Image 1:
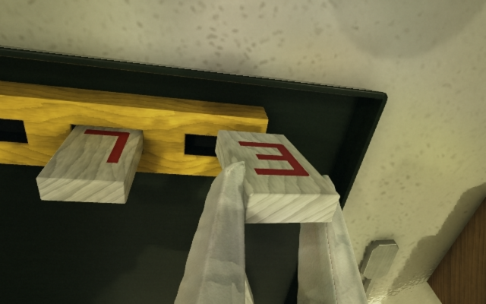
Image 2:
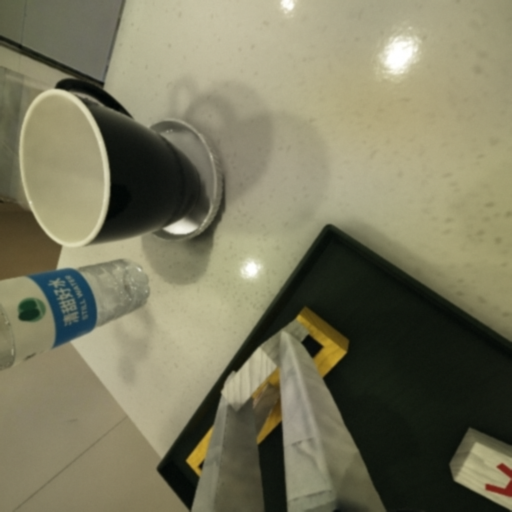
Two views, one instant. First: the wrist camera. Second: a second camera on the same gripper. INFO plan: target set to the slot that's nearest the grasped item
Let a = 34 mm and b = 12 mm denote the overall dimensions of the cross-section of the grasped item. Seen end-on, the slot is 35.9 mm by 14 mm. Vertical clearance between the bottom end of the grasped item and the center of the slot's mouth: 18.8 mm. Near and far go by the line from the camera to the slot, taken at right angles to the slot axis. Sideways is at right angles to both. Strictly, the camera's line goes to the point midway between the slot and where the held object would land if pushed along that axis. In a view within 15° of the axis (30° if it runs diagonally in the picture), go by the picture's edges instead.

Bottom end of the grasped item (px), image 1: (249, 143)
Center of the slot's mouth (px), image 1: (216, 147)
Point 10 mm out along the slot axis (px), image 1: (217, 157)
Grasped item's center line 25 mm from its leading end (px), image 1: (265, 166)
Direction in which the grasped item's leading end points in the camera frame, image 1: [-0.25, -0.43, 0.87]
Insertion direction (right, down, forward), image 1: [-0.10, -0.52, 0.85]
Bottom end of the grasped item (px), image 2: (287, 342)
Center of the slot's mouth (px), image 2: (302, 356)
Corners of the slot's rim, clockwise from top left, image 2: (307, 333), (324, 347), (296, 378), (281, 364)
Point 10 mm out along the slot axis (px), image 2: (298, 364)
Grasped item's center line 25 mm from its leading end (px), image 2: (272, 356)
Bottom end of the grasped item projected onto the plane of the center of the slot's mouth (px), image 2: (295, 330)
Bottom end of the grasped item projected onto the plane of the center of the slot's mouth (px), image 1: (245, 125)
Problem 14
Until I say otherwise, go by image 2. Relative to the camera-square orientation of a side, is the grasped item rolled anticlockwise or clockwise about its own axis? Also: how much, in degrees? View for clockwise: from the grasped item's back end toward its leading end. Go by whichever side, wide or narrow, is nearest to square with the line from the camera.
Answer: Anticlockwise, 4.0°
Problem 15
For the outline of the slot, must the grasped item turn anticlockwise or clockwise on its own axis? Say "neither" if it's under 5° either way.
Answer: neither
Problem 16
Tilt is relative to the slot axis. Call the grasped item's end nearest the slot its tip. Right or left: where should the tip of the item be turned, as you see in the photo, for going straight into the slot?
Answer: left
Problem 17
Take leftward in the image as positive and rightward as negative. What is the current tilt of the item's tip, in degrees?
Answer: -5.2°
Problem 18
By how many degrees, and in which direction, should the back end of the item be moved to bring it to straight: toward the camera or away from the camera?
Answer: 8.5°, away from the camera
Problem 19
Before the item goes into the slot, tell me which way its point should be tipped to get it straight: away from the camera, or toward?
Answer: Toward
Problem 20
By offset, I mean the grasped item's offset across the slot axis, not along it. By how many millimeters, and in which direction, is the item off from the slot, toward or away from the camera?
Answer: 16.0 mm toward the camera
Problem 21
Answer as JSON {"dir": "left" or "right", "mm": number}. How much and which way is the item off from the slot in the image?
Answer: {"dir": "left", "mm": 13.1}
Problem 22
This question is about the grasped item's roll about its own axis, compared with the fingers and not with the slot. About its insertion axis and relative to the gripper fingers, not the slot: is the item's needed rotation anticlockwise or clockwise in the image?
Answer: clockwise
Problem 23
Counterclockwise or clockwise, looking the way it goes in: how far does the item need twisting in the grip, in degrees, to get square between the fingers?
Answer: clockwise, 12.0 degrees
